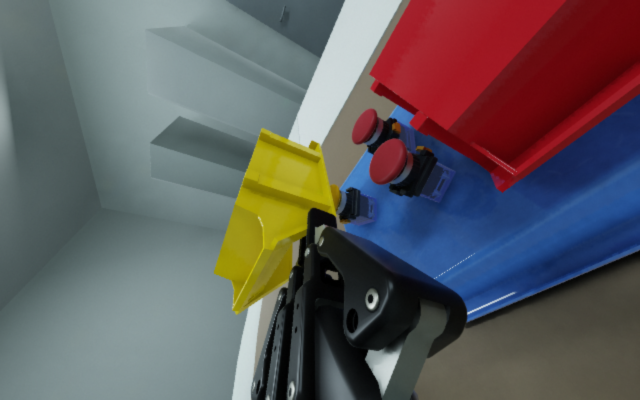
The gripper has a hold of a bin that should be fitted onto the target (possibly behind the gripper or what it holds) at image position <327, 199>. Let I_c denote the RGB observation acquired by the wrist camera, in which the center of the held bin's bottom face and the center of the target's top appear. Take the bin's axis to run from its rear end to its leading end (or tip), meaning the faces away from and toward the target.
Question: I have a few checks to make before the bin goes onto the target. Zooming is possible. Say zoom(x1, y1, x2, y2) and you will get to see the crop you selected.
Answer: zoom(180, 120, 380, 320)
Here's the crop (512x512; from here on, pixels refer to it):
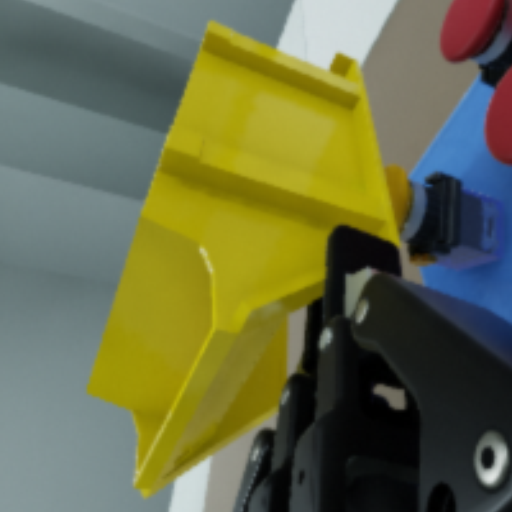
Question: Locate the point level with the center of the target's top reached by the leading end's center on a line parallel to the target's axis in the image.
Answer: (358, 229)
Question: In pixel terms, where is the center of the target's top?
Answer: (377, 202)
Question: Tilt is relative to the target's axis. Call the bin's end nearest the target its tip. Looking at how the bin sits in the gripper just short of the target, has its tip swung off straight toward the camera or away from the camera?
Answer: Its tip has swung 2° toward the camera.
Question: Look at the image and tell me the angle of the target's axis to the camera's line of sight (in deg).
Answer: 65°
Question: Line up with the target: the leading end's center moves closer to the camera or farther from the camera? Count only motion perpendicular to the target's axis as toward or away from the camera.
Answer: Closer
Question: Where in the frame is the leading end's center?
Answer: (322, 220)
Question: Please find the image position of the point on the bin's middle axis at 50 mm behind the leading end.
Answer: (221, 188)
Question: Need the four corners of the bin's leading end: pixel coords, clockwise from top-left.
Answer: (359, 60), (402, 248), (277, 414), (283, 206)
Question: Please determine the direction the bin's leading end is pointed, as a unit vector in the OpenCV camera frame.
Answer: [0.89, 0.29, 0.36]
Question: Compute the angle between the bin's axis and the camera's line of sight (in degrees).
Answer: 73°
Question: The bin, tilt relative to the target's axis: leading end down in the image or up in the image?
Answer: Down
